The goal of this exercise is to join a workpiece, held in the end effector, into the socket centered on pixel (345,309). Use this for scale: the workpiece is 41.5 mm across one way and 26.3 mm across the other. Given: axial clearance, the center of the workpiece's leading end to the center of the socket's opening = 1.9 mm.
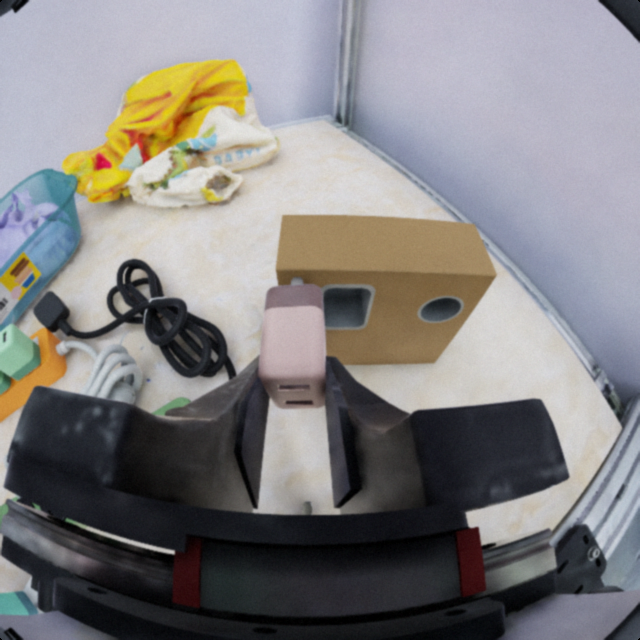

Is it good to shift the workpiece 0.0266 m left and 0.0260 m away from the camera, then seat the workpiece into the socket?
No. That move goes the wrong way. Tilt the workpiece's rear end 3° away from the camera, pivoting on its leading end. Roll it 4° clockwise, as seen from its rear end. Move the workpiece 0.0266 m right and 0.0260 m away from the camera. Then slide it straight in.
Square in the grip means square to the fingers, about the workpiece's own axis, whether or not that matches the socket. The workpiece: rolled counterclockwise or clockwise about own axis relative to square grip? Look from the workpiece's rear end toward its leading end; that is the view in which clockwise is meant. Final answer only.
Counterclockwise
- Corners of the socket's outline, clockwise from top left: [323, 288], [372, 288], [363, 327], [322, 327]
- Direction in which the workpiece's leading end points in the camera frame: [-0.02, -0.82, 0.57]
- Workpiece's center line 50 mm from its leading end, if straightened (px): [294, 373]
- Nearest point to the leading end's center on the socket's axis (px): [345, 312]
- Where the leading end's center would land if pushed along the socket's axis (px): [298, 282]
